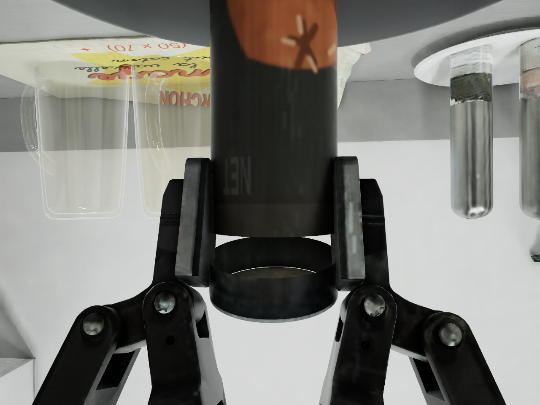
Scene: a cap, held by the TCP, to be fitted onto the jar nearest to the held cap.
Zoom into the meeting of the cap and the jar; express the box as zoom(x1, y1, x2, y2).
zoom(150, 150, 390, 390)
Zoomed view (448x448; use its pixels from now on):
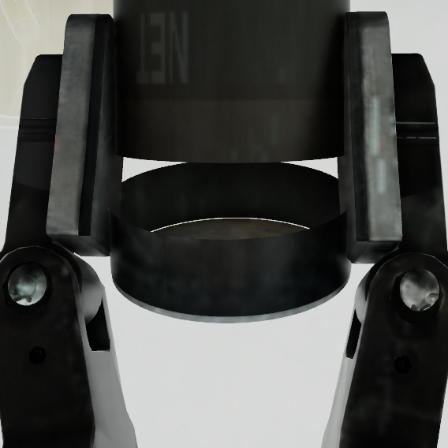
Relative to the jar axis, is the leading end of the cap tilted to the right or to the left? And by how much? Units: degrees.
0.5 degrees left
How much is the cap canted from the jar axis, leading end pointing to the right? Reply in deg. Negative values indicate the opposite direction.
-0.5
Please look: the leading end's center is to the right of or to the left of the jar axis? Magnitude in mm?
0.5 mm left
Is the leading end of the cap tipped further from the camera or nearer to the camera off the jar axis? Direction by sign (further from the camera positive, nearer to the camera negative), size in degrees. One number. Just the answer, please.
-11.2
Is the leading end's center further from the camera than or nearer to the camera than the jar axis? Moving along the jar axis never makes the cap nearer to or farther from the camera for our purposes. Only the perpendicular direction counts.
Nearer
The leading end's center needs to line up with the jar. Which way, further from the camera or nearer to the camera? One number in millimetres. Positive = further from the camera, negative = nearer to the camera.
4.1
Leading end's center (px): (229, 193)
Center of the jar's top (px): (232, 152)
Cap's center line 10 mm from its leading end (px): (230, 249)
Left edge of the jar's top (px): (113, 153)
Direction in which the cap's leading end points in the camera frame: [-0.02, -0.98, -0.20]
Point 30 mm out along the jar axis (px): (234, 326)
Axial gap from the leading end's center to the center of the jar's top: 6.5 mm
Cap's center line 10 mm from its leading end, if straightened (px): (230, 253)
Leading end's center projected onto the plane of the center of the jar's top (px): (229, 154)
